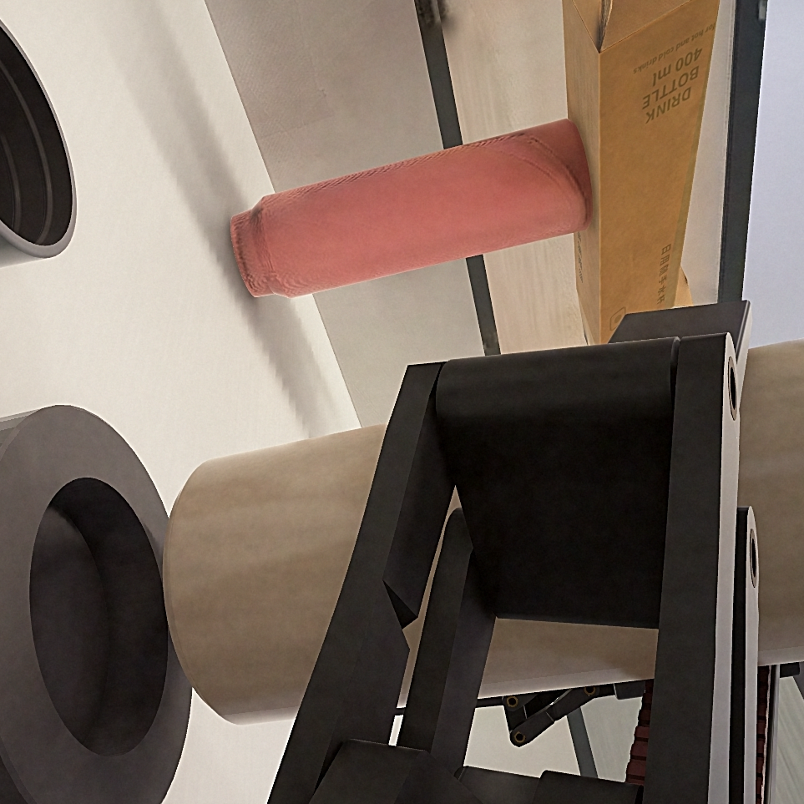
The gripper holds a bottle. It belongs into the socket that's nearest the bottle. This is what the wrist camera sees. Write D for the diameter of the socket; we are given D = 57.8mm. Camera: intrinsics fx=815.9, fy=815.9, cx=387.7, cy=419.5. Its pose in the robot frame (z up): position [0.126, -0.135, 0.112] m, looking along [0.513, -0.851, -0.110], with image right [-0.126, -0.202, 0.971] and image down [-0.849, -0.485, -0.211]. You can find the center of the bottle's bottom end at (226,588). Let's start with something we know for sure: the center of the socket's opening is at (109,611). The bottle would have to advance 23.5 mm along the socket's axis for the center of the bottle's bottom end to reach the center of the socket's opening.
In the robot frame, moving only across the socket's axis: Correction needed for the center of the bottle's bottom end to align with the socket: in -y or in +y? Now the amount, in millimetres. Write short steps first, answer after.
Move down in the image ≈ -0.1 mm, along [-0.93, -0.37, 0.00]
Move away from the camera ≈ -7.8 mm, along [0.37, -0.93, 0.00]
y: -0.1 × -0.37 + -7.8 × -0.93 = 7.3 mm
So: +y, 7.3 mm
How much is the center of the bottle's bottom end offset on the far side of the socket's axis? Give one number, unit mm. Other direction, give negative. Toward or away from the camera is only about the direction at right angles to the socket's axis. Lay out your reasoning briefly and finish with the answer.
Leading end at (226,588), socket at (109,611)
Gap along the axis ≈ 23.5 mm
Pushed straight in, it lands at (126,608)
Its miss has a component of 17.1 px away from the camera
Scale that way ≈ 2.19 px/mm
Offset = 17.1 / 2.19 = 7.8 mm
So: 7.8
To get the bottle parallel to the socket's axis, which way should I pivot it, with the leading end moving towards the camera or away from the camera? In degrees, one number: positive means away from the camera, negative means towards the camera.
-7
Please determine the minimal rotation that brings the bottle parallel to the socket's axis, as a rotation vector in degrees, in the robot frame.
[6, 5, 0]
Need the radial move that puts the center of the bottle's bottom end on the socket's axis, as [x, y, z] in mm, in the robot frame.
[-2.8, 7.3, 0.0]
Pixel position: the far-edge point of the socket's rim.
(165,600)
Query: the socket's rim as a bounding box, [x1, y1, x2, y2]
[30, 478, 168, 756]
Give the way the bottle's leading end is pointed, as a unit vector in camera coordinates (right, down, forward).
[-0.95, 0.19, 0.24]
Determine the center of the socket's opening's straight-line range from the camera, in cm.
18.7 cm
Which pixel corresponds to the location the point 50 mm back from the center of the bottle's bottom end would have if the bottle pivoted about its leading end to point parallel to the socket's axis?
(451,543)
